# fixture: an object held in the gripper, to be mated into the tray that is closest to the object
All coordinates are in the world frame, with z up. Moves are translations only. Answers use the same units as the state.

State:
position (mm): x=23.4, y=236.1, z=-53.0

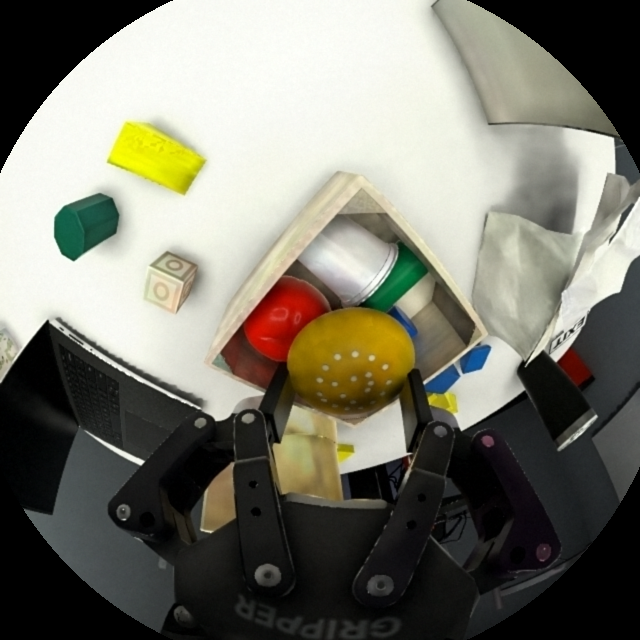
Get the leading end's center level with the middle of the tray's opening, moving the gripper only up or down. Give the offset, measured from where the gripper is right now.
x=0.0, y=0.0, z=-7.4

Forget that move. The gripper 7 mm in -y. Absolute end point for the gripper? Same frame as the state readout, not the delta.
x=23.4, y=229.1, z=-53.0
